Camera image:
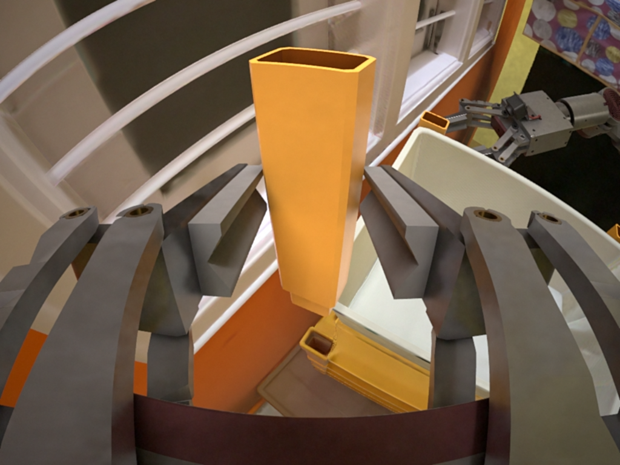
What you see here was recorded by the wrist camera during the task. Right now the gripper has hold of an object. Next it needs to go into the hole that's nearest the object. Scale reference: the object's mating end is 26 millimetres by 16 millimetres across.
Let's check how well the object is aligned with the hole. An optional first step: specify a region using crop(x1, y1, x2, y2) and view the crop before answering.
crop(180, 160, 430, 410)
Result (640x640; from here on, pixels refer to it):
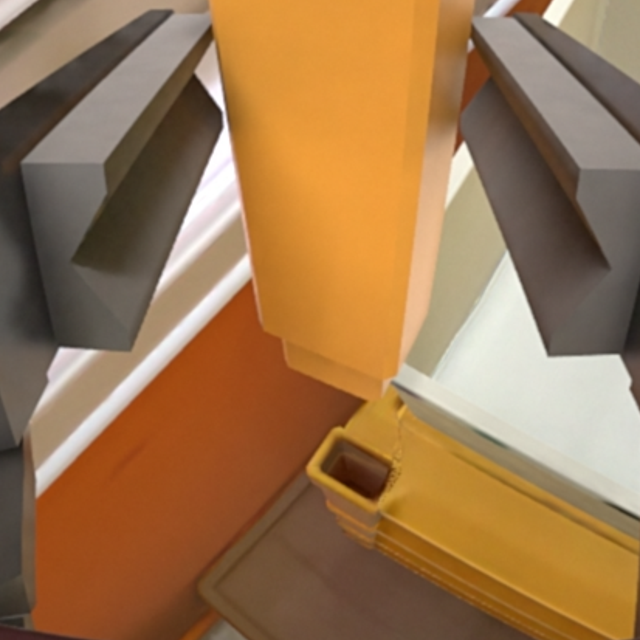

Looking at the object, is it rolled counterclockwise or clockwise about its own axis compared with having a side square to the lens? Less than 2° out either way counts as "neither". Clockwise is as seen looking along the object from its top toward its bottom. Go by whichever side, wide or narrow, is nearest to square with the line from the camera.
clockwise

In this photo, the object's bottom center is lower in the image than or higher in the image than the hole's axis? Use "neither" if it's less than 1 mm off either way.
higher

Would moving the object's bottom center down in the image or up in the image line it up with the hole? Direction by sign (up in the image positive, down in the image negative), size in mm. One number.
-7

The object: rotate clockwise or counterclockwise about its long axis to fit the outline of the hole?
clockwise

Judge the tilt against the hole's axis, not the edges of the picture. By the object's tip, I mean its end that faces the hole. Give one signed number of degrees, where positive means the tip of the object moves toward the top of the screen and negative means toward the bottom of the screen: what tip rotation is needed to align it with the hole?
12

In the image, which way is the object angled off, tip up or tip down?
Tip down

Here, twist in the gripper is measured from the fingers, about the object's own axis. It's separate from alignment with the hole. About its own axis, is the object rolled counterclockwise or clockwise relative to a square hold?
clockwise

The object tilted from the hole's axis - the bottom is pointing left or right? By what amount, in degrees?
left, 2°

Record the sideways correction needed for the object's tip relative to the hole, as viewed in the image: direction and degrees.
Right, 2°
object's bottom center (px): (343,358)
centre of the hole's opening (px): (354,469)
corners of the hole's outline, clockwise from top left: (338,437), (391,469), (370,502), (317,469)

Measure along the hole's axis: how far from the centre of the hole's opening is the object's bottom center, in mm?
Can't tell exactly when looking along the axis: about 120 to 154 mm. A look from the side would help.
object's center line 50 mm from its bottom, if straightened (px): (335,281)
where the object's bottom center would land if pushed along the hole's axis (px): (353,453)
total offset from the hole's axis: 7 mm
